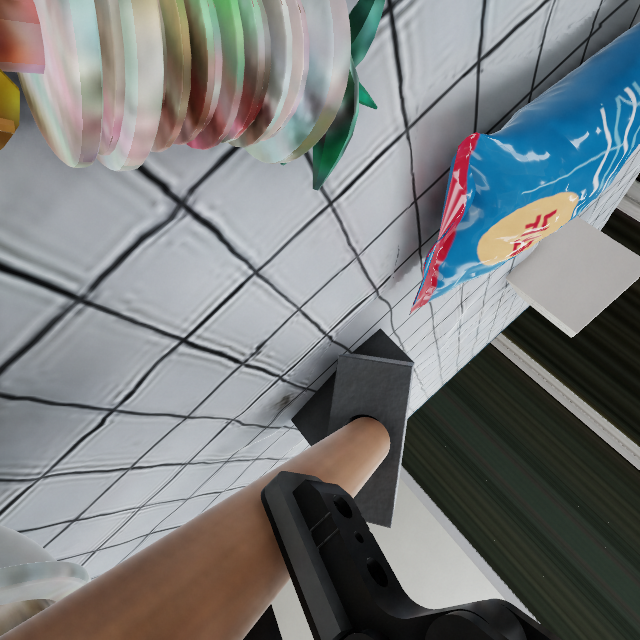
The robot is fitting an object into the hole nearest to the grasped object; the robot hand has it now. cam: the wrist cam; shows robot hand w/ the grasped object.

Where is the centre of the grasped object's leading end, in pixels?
(367, 440)
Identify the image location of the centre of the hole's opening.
(363, 438)
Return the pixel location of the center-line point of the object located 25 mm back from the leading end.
(355, 450)
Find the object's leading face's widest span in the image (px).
49
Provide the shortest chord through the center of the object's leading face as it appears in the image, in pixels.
44
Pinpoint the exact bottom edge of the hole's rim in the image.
(363, 462)
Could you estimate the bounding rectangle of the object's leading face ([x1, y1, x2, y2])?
[344, 416, 390, 464]
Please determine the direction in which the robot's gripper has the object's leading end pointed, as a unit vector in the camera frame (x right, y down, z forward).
[0.34, 0.07, 0.94]
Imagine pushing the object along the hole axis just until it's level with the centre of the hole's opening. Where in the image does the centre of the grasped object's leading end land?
(368, 438)
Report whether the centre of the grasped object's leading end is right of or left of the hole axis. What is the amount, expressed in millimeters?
2.7 mm right
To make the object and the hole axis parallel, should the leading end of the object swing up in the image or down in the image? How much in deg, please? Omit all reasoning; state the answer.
0 degrees
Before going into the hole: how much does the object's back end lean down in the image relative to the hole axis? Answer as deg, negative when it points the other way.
0
